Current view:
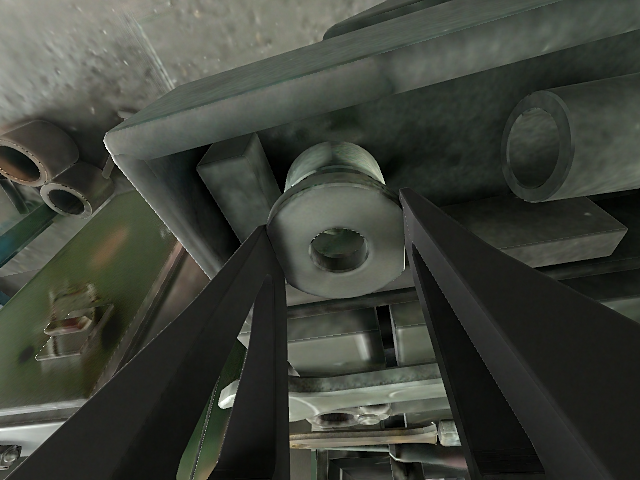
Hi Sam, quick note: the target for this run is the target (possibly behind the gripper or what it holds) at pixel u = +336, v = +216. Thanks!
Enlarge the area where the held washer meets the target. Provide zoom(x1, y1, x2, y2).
zoom(220, 70, 460, 310)
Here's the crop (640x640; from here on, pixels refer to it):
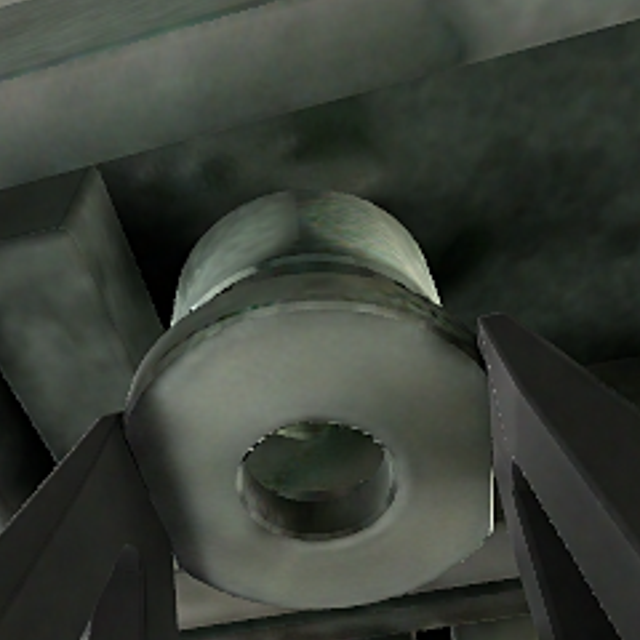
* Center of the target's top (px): [310, 391]
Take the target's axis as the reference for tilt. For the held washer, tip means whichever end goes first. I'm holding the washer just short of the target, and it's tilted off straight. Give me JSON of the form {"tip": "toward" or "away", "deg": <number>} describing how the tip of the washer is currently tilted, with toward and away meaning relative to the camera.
{"tip": "away", "deg": 3}
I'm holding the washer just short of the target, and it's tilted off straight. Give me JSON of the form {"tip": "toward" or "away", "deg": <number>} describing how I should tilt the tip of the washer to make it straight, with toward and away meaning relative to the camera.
{"tip": "toward", "deg": 3}
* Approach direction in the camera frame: [-0.01, -0.67, 0.74]
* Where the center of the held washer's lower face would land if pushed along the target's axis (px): [308, 380]
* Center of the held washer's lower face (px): [313, 446]
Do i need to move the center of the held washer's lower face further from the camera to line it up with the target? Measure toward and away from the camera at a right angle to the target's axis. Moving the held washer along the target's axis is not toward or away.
Yes
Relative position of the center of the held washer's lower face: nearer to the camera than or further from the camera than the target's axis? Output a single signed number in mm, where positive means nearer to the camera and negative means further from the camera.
2.0
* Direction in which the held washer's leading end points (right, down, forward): [0.02, -0.64, 0.77]
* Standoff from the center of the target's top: 13.5 mm
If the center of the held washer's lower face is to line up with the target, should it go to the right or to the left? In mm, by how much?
0.1 mm right
